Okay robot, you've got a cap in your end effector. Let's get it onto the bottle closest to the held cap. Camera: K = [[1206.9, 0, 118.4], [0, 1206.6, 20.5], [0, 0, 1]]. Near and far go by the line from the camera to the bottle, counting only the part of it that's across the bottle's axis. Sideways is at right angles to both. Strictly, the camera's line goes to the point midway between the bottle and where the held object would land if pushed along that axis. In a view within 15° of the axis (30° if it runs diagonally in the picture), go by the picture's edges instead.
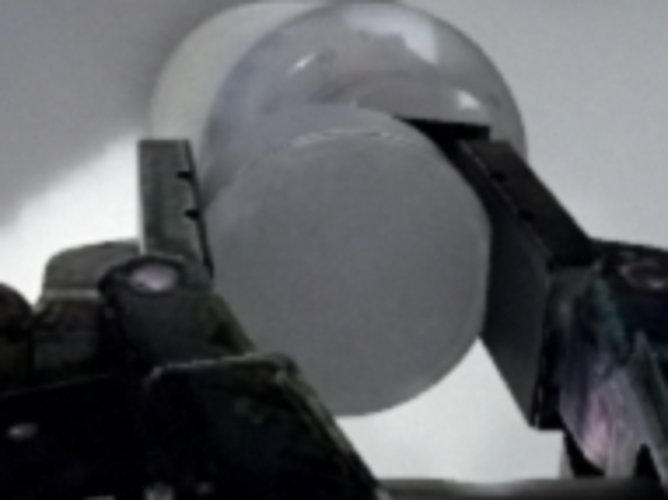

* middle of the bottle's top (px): [415, 190]
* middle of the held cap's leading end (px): [320, 228]
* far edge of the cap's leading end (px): [429, 286]
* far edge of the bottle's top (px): [508, 241]
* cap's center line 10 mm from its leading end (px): [333, 258]
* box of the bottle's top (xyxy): [308, 80, 521, 299]
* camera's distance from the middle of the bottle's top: 18.4 cm
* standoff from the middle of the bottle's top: 6.7 mm
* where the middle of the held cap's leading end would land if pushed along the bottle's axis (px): [307, 219]
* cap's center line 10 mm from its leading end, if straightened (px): [340, 242]
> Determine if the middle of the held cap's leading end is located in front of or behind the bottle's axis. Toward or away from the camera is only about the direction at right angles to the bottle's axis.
in front
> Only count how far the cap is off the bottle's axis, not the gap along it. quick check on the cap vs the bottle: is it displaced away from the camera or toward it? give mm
toward the camera, 12.3 mm
